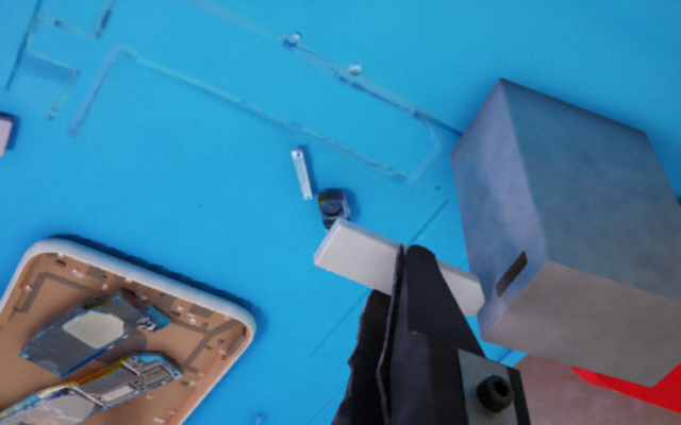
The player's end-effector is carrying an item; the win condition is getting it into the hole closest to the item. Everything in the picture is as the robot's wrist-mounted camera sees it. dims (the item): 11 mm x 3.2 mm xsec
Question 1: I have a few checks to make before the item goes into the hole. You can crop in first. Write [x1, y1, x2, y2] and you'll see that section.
[280, 135, 570, 425]
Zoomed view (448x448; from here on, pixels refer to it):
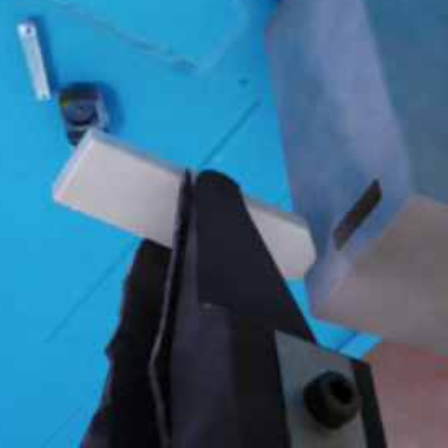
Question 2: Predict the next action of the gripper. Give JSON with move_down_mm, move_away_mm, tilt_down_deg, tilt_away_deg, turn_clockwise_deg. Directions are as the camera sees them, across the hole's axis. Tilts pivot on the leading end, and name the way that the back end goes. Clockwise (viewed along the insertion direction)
{"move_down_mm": -7.9, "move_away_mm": -7.0, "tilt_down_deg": 6, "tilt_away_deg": 4, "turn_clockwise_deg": 12}
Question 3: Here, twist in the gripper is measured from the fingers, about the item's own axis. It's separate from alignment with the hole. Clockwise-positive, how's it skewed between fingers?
-12°
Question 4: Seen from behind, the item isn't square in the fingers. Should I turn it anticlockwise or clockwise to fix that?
clockwise
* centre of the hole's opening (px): (356, 215)
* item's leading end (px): (308, 261)
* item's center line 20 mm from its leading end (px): (187, 210)
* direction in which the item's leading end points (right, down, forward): [0.87, 0.37, 0.33]
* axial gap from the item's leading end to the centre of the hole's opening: 1 mm
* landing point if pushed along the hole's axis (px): (317, 263)
